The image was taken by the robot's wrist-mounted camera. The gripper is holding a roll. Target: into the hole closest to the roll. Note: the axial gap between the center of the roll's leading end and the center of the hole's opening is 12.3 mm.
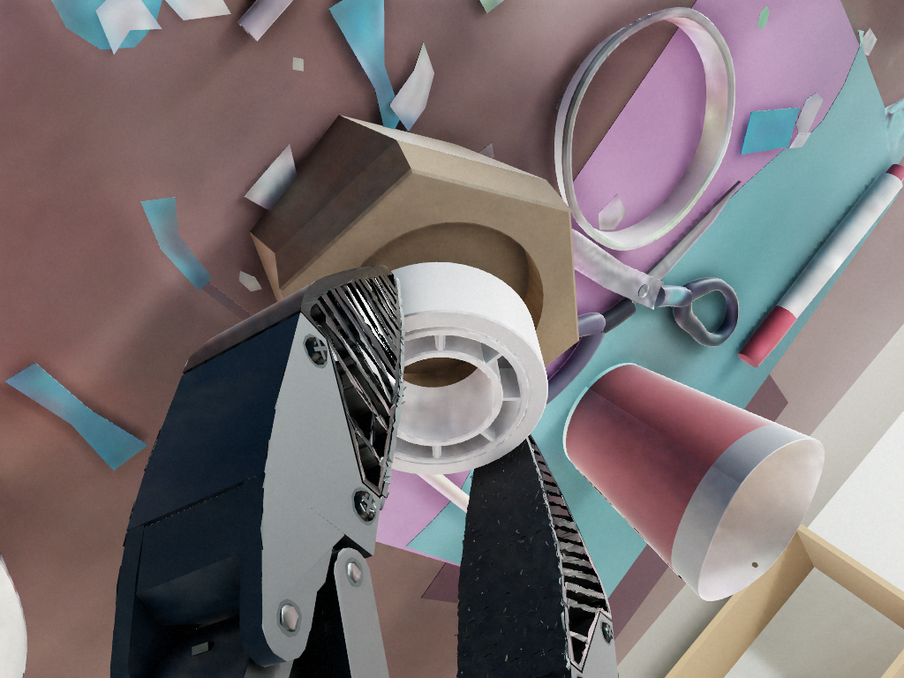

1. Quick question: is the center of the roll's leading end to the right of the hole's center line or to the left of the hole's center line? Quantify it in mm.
Left, 5.0 mm

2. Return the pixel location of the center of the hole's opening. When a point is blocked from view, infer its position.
(442, 318)

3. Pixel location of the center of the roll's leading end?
(434, 347)

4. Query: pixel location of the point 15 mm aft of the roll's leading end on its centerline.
(437, 386)

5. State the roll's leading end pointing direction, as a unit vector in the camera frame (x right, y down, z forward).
[-0.07, -0.61, 0.79]

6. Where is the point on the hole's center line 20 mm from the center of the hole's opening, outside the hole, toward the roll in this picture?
(461, 362)

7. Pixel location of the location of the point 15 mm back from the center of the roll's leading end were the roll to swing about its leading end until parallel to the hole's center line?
(448, 384)

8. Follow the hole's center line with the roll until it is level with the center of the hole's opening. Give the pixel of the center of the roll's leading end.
(424, 320)
